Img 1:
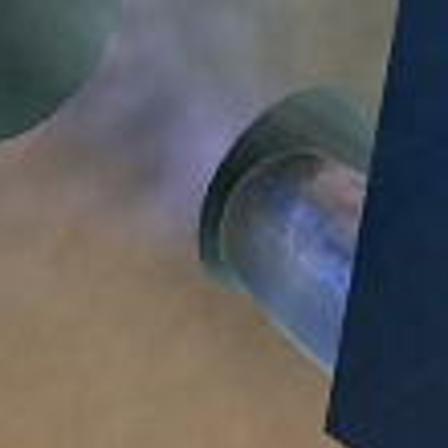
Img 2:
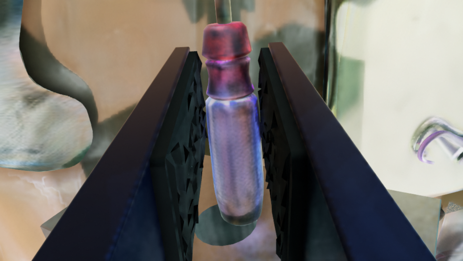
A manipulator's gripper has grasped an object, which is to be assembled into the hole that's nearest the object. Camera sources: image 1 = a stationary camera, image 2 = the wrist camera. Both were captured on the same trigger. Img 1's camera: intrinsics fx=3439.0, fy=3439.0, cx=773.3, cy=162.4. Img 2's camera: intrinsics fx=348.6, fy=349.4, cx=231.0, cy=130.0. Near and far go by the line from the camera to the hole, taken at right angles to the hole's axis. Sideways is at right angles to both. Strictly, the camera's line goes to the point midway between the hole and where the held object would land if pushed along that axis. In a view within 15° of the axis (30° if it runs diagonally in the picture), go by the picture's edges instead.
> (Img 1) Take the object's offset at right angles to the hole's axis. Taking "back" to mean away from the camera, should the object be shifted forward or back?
back

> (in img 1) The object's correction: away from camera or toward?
Away from the camera.

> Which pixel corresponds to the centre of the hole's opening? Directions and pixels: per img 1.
(287, 190)

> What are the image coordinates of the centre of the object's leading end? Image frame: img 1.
(268, 202)

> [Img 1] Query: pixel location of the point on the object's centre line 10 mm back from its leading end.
(342, 265)

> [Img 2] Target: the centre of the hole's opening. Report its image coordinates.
(225, 222)

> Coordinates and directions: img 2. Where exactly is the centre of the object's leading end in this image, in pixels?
(241, 215)

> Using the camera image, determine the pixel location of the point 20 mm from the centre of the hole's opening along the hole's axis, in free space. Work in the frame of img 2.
(215, 168)

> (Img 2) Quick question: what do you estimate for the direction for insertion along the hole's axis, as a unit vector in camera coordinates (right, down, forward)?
[0.14, 0.89, 0.43]

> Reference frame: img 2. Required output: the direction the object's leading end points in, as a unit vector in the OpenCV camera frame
[0.09, 0.92, 0.38]

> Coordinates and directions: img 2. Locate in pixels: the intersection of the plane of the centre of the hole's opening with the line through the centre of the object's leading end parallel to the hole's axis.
(242, 223)

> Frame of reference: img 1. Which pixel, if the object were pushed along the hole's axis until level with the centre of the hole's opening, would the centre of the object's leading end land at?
(243, 186)
